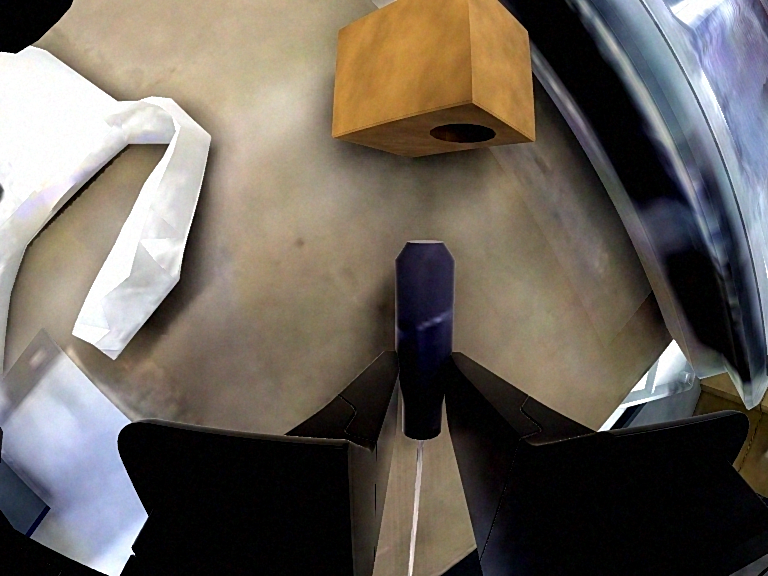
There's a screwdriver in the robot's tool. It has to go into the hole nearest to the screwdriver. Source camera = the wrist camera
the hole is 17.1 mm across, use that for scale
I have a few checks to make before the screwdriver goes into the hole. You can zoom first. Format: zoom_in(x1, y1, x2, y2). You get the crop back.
zoom_in(250, 50, 710, 510)
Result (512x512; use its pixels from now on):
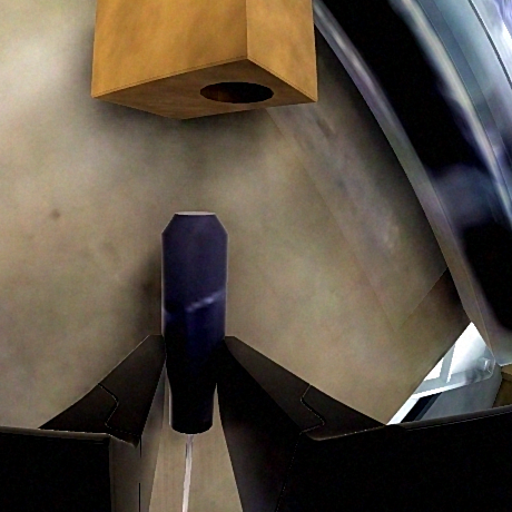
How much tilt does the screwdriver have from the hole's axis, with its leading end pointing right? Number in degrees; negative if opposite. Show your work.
Leading end at (195,213)
50 mm back along its center line: (191,403)
If it were straight, that would be at (186,412)
The difference has a component of 3.4 px right
At about 3.84 px/mm, that's 3.4 / 3.84 = 0.9 mm
Its back end leans asin(0.9 / 50) = 1° that way, so its leading end points left
Answer: -1
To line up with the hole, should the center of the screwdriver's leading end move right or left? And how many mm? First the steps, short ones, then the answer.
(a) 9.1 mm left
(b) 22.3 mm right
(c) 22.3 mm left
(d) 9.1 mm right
Leading end at (195,213), hole at (236,93)
Gap along the axis ≈ 27.8 mm
Pushed straight in, it lands at (197,97)
Its miss has a component of 39.1 px left
Scale that way ≈ 4.29 px/mm
Offset = 39.1 / 4.29 = 9.1 mm
Answer: d
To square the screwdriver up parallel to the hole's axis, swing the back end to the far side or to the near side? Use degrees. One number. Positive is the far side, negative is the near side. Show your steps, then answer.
Leading end at (195,213)
50 mm back along its center line: (191,403)
If it were straight, that would be at (186,412)
The difference has a component of 8.5 px to the far side
At about 1.58 px/mm, that's 8.5 / 1.58 = 5.4 mm
Its back end leans asin(5.4 / 50) = 6° that way, so its leading end points to the near side
Answer: -6
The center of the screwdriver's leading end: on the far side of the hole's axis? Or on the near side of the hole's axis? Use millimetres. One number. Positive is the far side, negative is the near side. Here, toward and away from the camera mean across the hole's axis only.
4.6
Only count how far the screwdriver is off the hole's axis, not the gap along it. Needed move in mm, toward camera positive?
4.6 mm
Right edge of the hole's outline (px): (274,95)
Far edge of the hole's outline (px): (235,103)
